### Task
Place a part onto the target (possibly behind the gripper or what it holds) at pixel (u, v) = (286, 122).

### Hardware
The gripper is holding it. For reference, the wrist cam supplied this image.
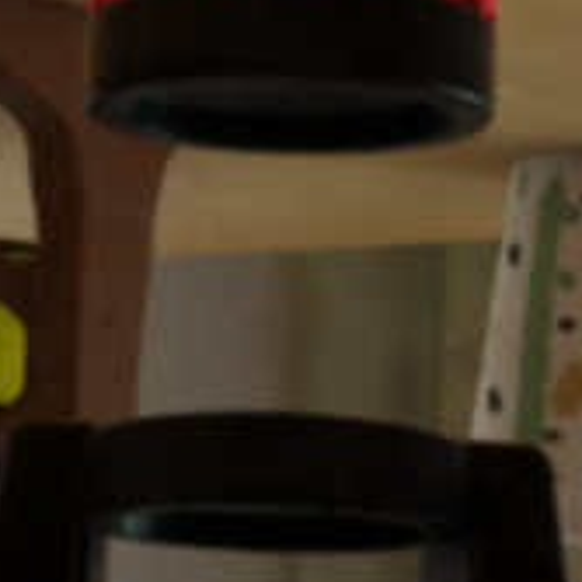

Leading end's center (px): [272, 452]
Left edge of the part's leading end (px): [80, 446]
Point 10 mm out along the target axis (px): [282, 248]
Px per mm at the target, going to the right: 12.7
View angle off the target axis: 79 degrees
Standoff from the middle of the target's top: 26.2 mm
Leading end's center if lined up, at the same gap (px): [274, 453]
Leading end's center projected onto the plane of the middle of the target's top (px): [283, 125]
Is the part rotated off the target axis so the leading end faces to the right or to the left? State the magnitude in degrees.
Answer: 0 degrees
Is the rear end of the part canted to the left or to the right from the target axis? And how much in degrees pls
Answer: 0 degrees
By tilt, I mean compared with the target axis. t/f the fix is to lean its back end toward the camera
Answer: false
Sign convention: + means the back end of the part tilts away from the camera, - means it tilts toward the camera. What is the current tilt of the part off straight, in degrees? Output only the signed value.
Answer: -14
